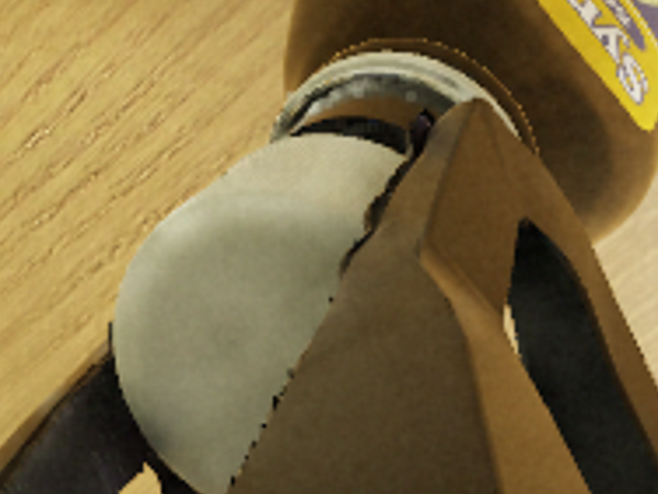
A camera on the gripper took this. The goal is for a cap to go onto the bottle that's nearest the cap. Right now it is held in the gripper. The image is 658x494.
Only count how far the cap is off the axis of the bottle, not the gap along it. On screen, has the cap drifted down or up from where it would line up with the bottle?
Up
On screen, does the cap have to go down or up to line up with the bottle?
Down
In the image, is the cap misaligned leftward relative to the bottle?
No
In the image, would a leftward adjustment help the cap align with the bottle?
Yes
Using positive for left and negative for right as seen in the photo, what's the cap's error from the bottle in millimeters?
-4.1 mm
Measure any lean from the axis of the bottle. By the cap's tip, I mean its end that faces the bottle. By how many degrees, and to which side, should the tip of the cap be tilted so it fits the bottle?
3.1° to the left
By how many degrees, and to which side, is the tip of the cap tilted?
3.1° to the right
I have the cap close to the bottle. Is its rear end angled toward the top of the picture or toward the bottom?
Top
